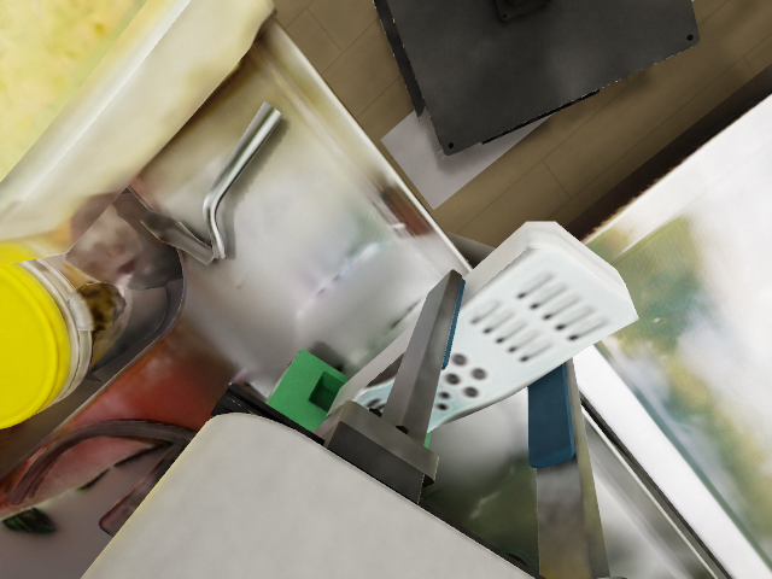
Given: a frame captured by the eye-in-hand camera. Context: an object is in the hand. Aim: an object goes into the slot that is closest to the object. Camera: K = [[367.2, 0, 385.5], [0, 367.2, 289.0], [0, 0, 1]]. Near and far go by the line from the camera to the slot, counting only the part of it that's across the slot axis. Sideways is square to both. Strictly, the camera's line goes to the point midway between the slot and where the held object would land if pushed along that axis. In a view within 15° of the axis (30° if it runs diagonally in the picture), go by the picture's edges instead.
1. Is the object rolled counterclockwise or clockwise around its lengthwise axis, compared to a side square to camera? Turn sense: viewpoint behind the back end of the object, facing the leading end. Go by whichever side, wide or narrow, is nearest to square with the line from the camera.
Counterclockwise
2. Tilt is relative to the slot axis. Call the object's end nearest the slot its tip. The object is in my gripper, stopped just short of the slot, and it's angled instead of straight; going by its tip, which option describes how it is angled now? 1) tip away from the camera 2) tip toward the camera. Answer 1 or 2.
2
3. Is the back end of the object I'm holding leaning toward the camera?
No.
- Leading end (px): [365, 423]
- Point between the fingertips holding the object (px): [499, 325]
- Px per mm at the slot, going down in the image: 1.4
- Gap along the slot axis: 6.1 mm
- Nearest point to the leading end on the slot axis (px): [352, 401]
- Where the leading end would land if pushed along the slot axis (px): [361, 426]
